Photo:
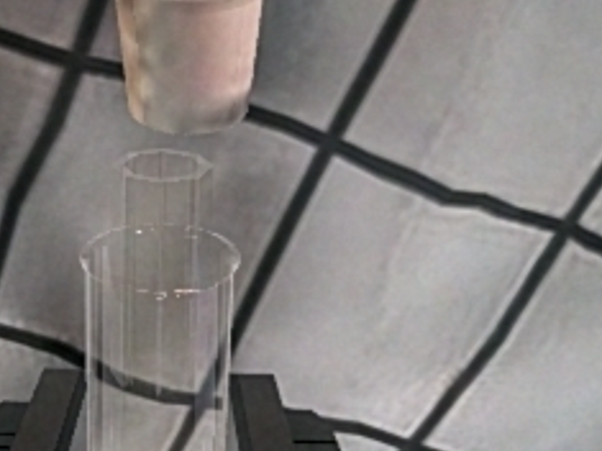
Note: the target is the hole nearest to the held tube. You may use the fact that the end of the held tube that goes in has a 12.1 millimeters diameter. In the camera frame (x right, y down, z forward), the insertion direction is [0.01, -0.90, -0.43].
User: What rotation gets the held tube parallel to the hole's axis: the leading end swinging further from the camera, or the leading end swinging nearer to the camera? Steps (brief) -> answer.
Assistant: Leading end at [162, 164]
30 mm back along its center line: [158, 374]
If it were straight, that would be at [164, 351]
The difference has a component of 25.3 px nearer to the camera
At about 4.83 px/mm, that's 25.3 / 4.83 = 5.2 mm
Its rear end leans asin(5.2 / 30) = 10° that way, so its leading end points further from the camera
So: Nearer

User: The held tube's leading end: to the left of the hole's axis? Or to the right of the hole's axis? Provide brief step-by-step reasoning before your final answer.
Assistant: Leading end at [162, 164], hole at [188, 108]
Gap along the axis ≈ 8.2 mm
Pushed straight in, it lands at [162, 107]
Its miss has a component of 26.4 px to the left
Scale that way ≈ 8.06 px/mm
Offset = 26.4 / 8.06 = 3.3 mm
So: Left

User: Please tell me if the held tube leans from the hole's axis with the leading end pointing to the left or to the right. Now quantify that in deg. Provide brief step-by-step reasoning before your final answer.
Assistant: Leading end at [162, 164]
30 mm back along its center line: [158, 374]
If it were straight, that would be at [164, 351]
The difference has a component of 5.9 px to the left
At about 7.29 px/mm, that's 5.9 / 7.29 = 0.8 mm
Its rear end leans asin(0.8 / 30) = 2° that way, so its leading end points to the right
So: 2 degrees right
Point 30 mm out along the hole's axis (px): [188, 305]
